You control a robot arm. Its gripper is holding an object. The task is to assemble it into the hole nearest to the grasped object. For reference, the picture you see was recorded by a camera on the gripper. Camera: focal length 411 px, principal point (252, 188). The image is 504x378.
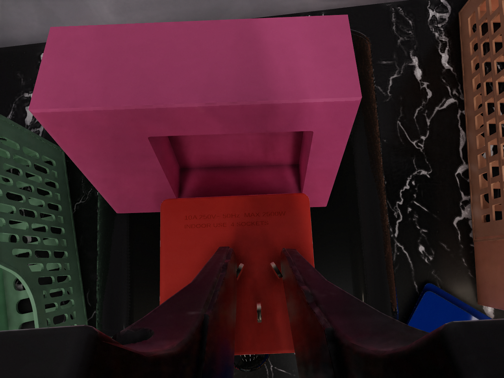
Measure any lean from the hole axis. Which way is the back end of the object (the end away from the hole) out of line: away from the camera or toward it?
Away from the camera
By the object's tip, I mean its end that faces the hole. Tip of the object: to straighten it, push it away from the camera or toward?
Away
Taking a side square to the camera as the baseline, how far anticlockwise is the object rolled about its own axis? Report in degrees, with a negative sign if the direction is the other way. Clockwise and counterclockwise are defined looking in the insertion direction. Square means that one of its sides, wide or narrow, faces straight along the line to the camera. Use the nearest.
2.5
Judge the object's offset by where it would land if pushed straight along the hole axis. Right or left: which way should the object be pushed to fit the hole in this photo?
It should be pushed to the left.
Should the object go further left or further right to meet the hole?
left
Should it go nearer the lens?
Yes
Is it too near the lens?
No
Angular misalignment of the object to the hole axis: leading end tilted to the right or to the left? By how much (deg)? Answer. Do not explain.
Left, 1.6°
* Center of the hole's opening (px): (235, 171)
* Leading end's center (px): (238, 207)
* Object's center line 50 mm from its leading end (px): (241, 318)
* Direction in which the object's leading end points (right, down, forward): [-0.04, -0.98, 0.22]
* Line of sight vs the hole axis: 61.6°
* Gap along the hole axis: 8 mm
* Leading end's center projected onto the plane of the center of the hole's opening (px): (237, 192)
